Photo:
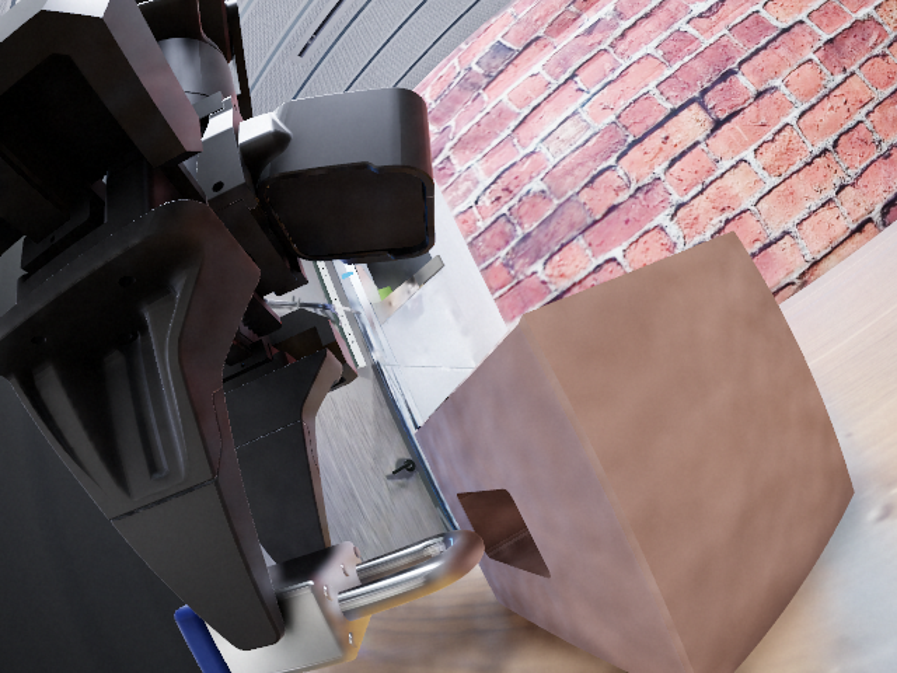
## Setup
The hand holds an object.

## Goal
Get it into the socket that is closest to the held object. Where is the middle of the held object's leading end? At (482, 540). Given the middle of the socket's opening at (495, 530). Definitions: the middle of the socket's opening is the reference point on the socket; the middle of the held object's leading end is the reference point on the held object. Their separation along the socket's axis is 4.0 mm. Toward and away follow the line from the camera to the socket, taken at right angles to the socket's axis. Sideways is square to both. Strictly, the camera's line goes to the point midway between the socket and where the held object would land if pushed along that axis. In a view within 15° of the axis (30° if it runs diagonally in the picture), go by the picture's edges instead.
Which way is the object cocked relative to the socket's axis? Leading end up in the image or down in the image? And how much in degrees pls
Down, 5°
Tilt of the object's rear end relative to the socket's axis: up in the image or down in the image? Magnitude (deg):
Up, 5°
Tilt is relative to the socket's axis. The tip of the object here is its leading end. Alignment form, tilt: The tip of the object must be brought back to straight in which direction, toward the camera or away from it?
The tip must be brought back 12° away from the camera.
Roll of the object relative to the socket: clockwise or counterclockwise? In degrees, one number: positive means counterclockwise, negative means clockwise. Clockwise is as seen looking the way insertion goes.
-3
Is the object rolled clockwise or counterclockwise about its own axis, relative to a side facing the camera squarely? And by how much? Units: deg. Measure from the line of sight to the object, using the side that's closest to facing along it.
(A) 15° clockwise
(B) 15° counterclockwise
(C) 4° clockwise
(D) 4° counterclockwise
A
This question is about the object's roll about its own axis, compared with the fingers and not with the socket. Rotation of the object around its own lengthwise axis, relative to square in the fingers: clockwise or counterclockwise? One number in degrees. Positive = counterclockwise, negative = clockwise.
-4
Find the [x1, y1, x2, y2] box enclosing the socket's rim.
[455, 488, 553, 579]
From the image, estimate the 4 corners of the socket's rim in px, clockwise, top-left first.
(455, 493), (507, 488), (553, 579), (487, 557)
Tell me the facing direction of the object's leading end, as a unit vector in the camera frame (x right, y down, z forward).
[0.92, -0.38, 0.14]
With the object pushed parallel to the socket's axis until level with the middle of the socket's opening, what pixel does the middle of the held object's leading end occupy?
(497, 532)
